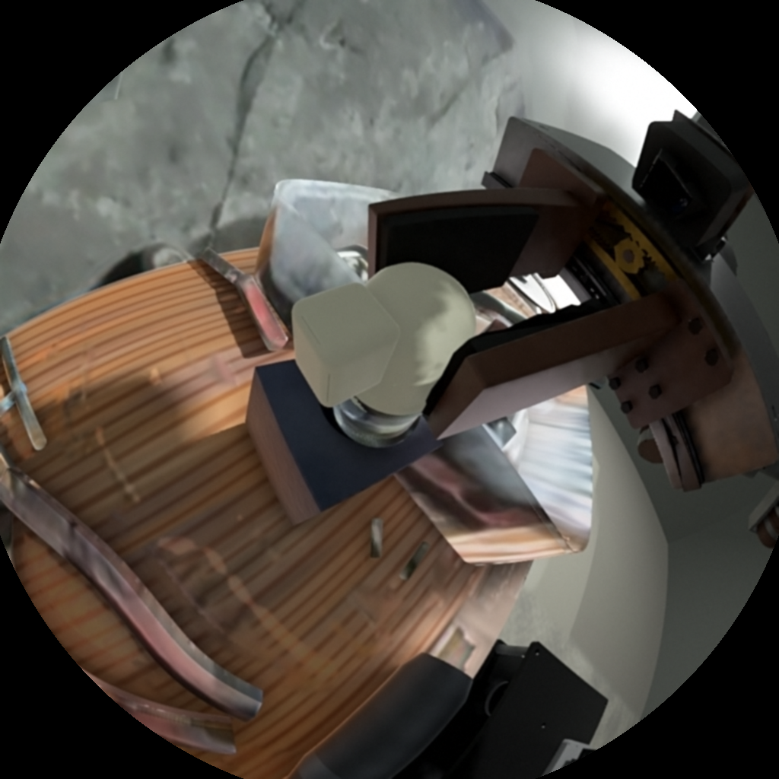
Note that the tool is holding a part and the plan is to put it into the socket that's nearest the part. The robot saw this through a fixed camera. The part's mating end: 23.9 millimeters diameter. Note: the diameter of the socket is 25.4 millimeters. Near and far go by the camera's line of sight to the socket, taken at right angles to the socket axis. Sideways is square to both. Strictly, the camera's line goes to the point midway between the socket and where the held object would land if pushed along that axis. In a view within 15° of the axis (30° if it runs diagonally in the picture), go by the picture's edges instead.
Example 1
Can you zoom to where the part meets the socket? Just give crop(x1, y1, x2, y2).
crop(280, 190, 620, 530)
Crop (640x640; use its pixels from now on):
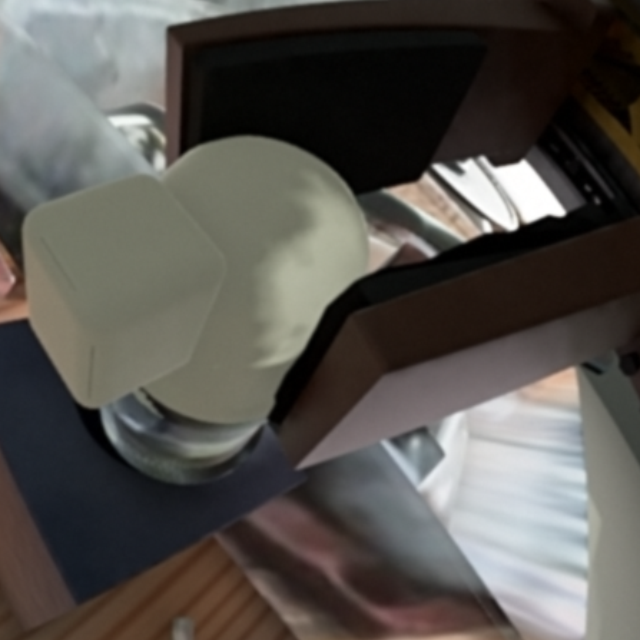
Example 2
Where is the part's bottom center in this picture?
(183, 405)
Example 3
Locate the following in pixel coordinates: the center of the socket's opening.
(152, 398)
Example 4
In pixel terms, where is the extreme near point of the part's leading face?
(133, 466)
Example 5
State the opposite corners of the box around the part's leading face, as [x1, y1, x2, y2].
[100, 334, 261, 484]
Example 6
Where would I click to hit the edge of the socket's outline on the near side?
(103, 449)
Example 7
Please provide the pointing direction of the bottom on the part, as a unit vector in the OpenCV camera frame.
[-0.22, 0.47, 0.86]
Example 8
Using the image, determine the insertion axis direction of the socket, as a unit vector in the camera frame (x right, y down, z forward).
[-0.49, 0.51, 0.71]
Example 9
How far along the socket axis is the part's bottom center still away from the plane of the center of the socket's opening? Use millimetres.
4.9 mm
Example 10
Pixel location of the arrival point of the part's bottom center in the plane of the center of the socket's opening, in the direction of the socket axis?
(168, 420)
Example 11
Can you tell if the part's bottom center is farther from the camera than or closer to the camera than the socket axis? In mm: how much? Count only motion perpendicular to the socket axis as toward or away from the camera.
closer, 0.9 mm
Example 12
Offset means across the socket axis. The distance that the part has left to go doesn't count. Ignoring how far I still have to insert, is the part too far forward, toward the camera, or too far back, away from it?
It's too far forward.
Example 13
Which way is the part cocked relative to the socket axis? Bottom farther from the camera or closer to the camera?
farther
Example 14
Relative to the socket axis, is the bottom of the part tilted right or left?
right
